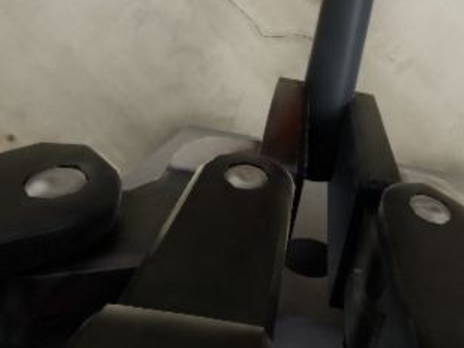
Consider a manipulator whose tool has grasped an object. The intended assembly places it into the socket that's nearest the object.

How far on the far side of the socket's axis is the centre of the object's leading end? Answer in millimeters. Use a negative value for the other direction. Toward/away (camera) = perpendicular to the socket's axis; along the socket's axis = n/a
5
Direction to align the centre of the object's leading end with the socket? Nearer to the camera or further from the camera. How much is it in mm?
Nearer, 5 mm
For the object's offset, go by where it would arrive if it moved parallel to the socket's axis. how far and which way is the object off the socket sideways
3 mm left
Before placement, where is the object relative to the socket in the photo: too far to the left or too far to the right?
It's too far to the left.
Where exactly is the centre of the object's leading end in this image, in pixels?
[311, 170]
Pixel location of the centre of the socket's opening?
[309, 256]
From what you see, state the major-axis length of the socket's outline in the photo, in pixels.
62 px
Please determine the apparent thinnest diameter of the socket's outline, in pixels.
38 px
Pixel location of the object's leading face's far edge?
[313, 161]
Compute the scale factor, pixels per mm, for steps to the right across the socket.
4.9
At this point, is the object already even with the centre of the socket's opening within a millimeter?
No
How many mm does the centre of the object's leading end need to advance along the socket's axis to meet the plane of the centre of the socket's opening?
15 mm
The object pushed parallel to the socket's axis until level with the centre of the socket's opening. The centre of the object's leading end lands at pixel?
[298, 239]
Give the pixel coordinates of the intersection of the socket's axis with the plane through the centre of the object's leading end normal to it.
[323, 183]
